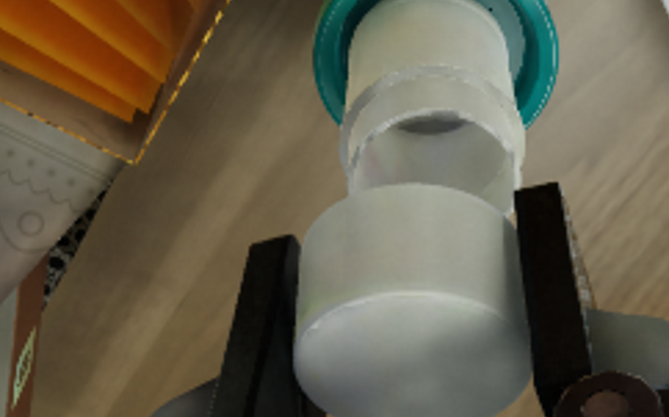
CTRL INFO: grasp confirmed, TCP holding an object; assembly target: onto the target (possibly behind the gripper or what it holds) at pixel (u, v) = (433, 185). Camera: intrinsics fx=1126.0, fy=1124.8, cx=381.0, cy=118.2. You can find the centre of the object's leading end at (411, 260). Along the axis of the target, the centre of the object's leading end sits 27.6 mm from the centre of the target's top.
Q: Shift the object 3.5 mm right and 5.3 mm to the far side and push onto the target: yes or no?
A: No. Swing the object's rear end 12 deg to the near side, pivoting on its leading end. Then make that move, and push it straight on.
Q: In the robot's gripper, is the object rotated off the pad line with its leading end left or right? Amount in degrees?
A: 0 deg
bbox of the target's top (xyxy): [347, 109, 521, 255]
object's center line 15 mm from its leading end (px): (412, 344)
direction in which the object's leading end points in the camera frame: [0.01, -0.67, 0.74]
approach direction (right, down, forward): [0.02, -0.50, 0.86]
